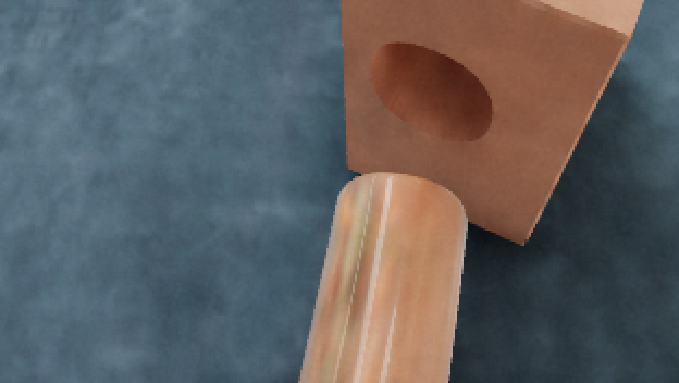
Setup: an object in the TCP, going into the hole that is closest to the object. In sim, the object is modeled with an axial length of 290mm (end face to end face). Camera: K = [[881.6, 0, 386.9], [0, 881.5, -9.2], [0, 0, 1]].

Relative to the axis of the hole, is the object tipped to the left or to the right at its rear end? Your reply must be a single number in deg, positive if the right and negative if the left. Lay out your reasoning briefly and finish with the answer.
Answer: Leading end at [403, 208]
20 mm back along its center line: [381, 334]
If it were straight, that would be at [349, 326]
The difference has a component of 32.5 px to the right
At about 6.76 px/mm, that's 32.5 / 6.76 = 4.8 mm
Its rear end leans asin(4.8 / 20) = 14° that way, so its leading end points to the left
Answer: 14

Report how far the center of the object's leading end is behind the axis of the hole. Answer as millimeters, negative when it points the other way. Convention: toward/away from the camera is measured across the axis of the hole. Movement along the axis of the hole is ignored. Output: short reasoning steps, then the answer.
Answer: Leading end at [403, 208], hole at [430, 95]
Gap along the axis ≈ 18.8 mm
Pushed straight in, it lands at [447, 112]
Its miss has a component of 8.1 px away from the viewer
Scale that way ≈ 2.5 px/mm
Offset = 8.1 / 2.5 = 3.2 mm
Answer: 3.2

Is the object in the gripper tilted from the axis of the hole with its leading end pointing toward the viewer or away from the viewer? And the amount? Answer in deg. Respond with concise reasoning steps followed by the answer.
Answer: If it were straight, the object would be seen about 72° from end-on
It's seen about 66° from end-on
Its rear end leans 72 - 66 = 6° toward the viewer, so its leading end points away from the viewer
Answer: 6 deg away

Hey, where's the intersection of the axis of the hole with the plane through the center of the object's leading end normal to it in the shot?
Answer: [384, 191]
